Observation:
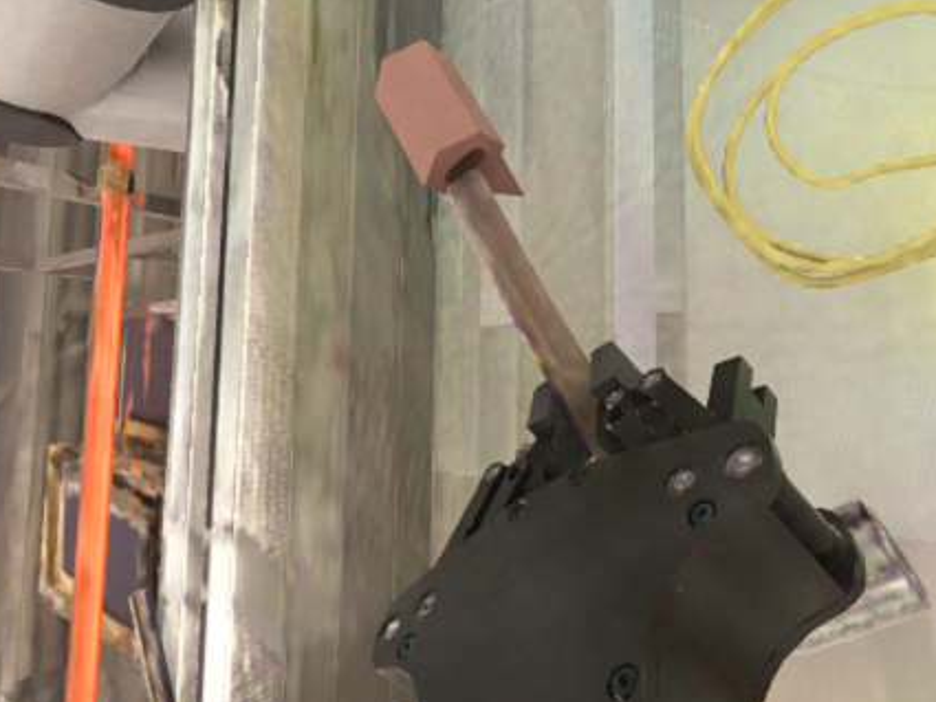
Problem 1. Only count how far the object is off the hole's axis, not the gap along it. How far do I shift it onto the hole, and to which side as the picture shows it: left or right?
3 mm to the right
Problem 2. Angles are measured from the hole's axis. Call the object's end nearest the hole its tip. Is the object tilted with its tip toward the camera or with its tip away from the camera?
It's tilted 9.1° with its tip toward the camera.
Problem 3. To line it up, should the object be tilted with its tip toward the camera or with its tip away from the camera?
Tilt it 9.1° with its tip away from the camera.
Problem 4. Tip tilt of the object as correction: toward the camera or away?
As correction, the tip should be tilted 9.1° away from the camera.
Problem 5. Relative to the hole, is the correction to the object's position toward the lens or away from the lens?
Toward the lens
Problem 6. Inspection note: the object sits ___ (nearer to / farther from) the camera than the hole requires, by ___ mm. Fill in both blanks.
Farther from, 4 mm
